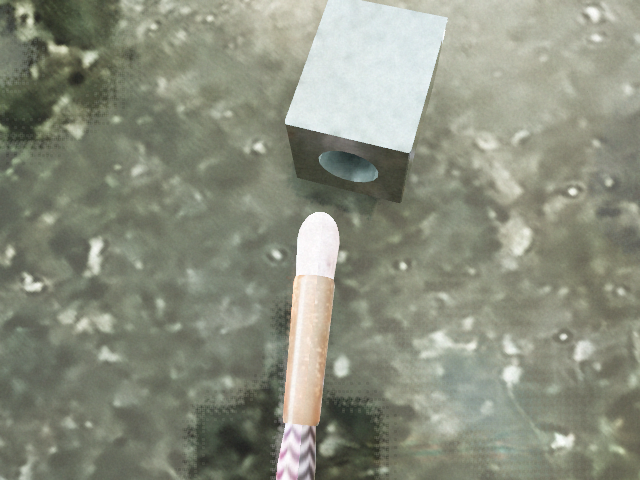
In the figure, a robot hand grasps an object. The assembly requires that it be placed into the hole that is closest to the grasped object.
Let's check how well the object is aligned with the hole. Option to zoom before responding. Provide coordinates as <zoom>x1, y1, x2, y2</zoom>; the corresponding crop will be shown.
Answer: <zoom>160, 40, 470, 350</zoom>
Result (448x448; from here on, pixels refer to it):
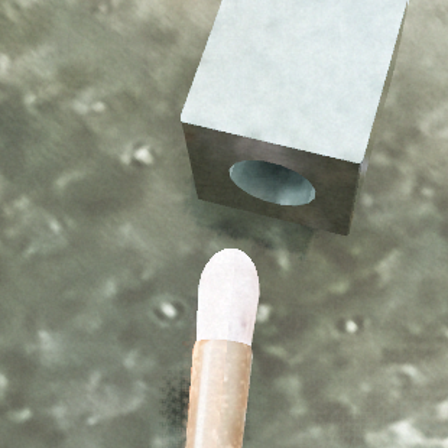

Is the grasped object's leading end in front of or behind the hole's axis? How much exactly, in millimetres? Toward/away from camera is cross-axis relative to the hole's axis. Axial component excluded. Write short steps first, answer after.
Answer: Leading end at (233, 249), hole at (272, 183)
Gap along the axis ≈ 13.0 mm
Pushed straight in, it lands at (255, 178)
Its miss has a component of 0.5 px toward the viewer
Scale that way ≈ 2.63 px/mm
Offset = 0.5 / 2.63 = 0.2 mm
So: in front, 0.2 mm

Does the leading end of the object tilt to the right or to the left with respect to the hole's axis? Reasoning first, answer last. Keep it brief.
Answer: Leading end at (233, 249)
20 mm back along its center line: (221, 373)
If it were straight, that would be at (195, 367)
The difference has a component of 26.4 px to the right
At about 6.57 px/mm, that's 26.4 / 6.57 = 4.0 mm
Its rear end leans asin(4.0 / 20) = 12° that way, so its leading end points to the left
So: left
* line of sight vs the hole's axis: 65 deg
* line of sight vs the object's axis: 72 deg
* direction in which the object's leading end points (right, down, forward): [0.09, -0.96, 0.26]
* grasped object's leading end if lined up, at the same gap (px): (249, 255)
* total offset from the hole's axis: 2.8 mm
